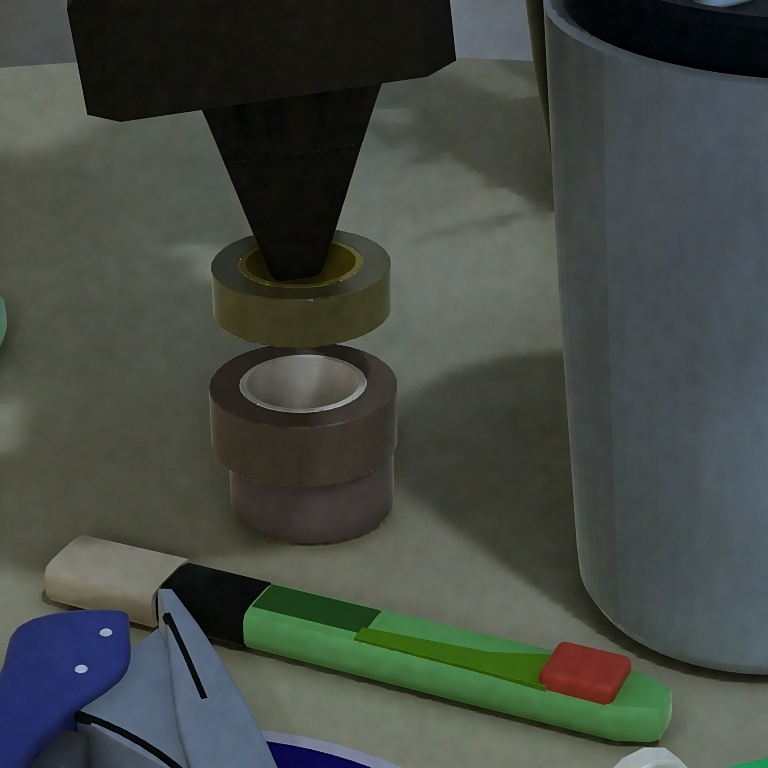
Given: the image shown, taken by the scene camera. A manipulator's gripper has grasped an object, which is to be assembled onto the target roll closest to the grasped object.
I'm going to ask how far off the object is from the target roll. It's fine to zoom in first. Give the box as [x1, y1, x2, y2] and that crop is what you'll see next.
[140, 160, 490, 510]
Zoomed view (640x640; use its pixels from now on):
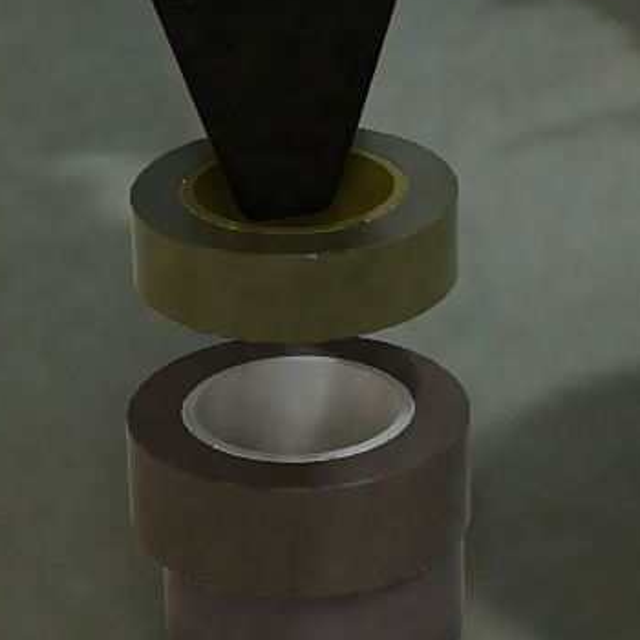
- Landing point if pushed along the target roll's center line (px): (301, 420)
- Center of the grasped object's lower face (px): (297, 273)
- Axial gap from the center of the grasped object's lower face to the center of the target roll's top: 19.3 mm
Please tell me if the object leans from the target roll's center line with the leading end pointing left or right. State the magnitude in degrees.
0°
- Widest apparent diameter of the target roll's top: 343 px
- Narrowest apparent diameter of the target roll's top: 157 px
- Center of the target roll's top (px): (297, 406)
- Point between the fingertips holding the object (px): (292, 192)
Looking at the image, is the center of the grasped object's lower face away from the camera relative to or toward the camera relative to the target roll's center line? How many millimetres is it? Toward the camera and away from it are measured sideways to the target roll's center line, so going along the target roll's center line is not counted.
3.7 mm toward
